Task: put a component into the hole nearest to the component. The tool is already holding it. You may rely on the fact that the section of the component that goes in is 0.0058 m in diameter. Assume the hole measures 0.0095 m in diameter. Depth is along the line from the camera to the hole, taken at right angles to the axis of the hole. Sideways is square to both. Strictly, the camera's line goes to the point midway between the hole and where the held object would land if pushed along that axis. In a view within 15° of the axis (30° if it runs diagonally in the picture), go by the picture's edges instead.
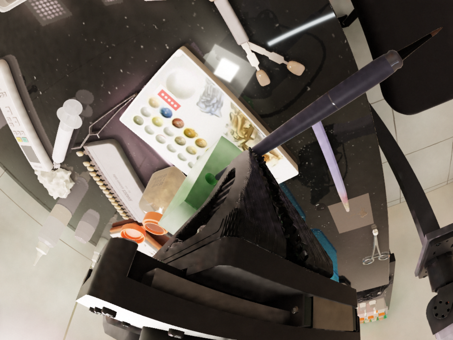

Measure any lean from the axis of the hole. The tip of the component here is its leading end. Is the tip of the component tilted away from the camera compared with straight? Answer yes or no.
yes
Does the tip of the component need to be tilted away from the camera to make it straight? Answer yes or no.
no
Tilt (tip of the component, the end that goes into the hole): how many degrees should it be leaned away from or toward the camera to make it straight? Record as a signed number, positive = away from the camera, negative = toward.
-8°
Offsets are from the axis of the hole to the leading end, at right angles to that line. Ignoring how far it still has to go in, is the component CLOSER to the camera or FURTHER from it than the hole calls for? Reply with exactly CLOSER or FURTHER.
FURTHER
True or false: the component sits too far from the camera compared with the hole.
True
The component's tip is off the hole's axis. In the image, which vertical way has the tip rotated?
Up
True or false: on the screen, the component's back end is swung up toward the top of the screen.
False
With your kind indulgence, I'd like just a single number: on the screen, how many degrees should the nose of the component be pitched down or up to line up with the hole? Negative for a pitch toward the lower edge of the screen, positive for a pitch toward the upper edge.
-4°
